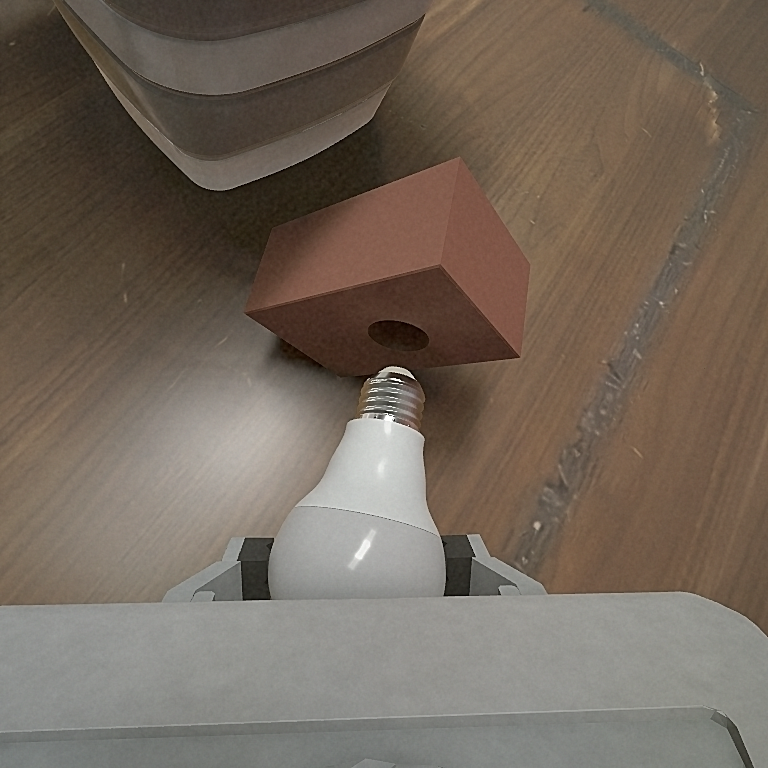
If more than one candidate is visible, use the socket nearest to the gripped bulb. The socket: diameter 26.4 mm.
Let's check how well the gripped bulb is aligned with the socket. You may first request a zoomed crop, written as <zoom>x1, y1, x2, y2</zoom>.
<zoom>220, 250, 640, 670</zoom>
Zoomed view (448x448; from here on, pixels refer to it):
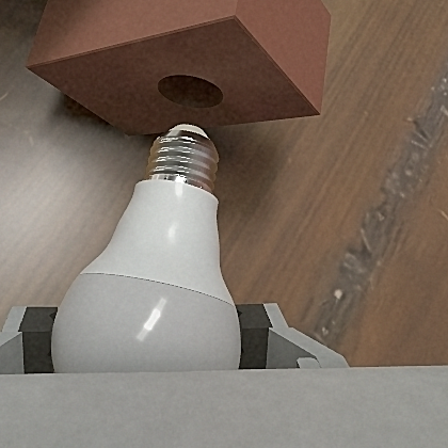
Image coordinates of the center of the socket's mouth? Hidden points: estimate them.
(190,92)
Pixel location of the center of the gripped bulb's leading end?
(190,126)
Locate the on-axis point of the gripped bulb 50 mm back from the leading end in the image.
(163,257)
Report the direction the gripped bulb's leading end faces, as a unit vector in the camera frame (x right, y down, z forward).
[0.19, -0.90, 0.40]
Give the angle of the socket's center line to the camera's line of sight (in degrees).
63°
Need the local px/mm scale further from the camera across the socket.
1.2
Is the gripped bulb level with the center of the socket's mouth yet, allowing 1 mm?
no
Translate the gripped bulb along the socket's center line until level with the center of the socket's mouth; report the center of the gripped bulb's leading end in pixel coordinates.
(198,87)
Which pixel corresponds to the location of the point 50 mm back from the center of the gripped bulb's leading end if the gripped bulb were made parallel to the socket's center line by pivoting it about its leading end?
(163,258)
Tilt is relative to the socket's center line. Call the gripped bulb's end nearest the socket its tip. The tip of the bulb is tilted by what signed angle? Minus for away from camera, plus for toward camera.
-2°
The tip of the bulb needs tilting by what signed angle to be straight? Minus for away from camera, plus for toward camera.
+2°
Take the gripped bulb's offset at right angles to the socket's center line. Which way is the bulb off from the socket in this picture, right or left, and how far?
Right, 2.8 mm
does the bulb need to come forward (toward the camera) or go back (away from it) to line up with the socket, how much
back, 5.5 mm
